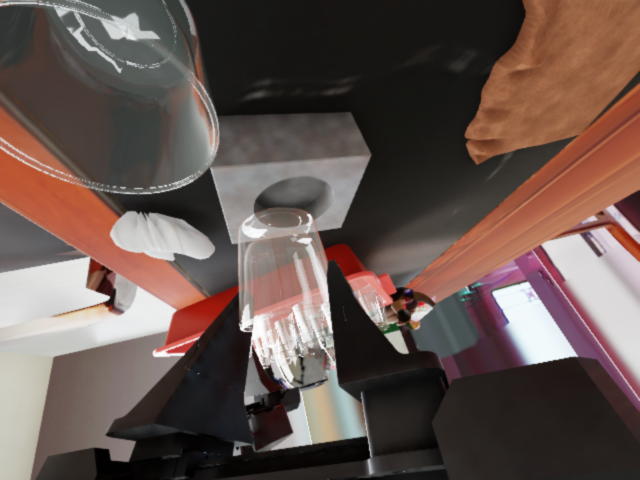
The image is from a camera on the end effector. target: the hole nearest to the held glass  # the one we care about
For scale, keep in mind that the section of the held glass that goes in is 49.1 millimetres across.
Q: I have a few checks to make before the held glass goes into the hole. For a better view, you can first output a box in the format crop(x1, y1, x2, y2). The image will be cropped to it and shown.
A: crop(120, 120, 350, 350)
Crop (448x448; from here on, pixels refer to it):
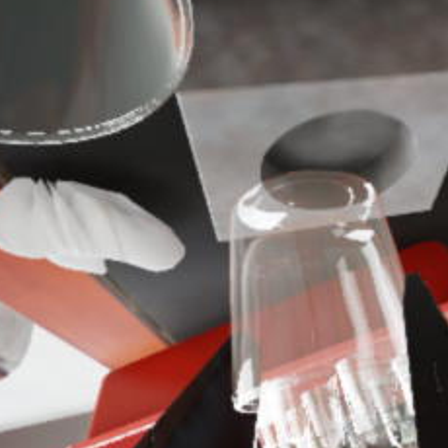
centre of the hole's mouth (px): [340, 166]
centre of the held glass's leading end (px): [303, 203]
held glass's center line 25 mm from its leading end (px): [317, 276]
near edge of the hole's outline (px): [330, 112]
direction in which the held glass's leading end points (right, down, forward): [-0.23, -0.90, 0.37]

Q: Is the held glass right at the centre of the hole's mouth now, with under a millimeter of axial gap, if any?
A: no
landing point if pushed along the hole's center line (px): [299, 183]
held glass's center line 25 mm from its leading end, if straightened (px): [318, 273]

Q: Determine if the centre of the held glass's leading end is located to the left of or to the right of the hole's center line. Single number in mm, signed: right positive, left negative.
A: -14

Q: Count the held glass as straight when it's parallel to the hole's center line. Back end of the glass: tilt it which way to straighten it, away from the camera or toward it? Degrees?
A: Toward the camera, 5°

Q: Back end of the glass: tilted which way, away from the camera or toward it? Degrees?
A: Away from the camera, 5°

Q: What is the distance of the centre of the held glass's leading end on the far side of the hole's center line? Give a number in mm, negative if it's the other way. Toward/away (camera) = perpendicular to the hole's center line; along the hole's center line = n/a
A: 4

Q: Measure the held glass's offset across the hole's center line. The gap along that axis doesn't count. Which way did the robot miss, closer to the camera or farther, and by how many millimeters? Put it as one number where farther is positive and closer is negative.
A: +4 mm

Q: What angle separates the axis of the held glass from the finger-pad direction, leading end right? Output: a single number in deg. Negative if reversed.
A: 0
